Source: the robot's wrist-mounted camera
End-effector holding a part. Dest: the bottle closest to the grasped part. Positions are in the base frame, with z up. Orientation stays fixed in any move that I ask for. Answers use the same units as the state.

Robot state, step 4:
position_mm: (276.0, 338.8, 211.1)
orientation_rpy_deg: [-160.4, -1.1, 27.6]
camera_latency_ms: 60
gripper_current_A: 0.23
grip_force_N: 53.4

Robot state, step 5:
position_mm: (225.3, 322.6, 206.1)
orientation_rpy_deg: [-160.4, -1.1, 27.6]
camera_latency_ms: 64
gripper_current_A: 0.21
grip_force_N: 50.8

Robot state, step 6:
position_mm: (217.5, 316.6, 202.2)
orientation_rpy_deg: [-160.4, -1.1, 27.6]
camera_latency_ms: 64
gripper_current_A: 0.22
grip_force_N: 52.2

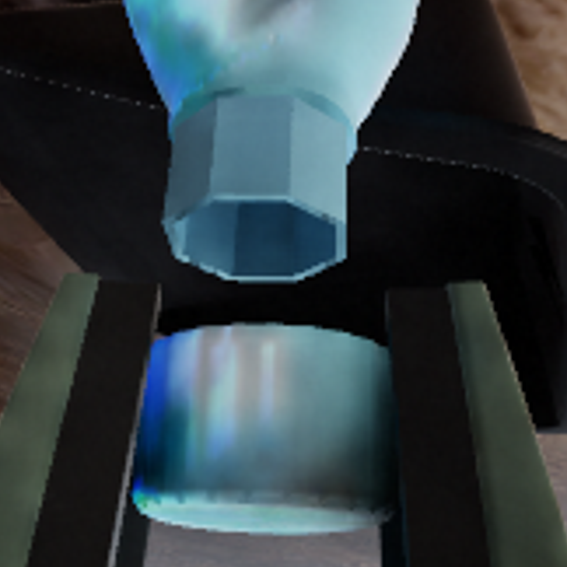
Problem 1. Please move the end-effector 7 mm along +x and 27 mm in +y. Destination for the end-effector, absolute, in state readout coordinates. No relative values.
(224.5, 343.6, 202.2)
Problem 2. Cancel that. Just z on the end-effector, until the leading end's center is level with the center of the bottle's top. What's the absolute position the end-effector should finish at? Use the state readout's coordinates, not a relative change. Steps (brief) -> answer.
Now at (217.5, 316.6, 202.2)
Move by (0.0, 0.0, -19.5)
x: 217.5 + 0.0 = 217.5
y: 316.6 + 0.0 = 316.6
z: 202.2 - 19.5 = 182.7
So: (217.5, 316.6, 182.7)
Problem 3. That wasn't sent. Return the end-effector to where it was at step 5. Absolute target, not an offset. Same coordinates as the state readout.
(225.3, 322.6, 206.1)
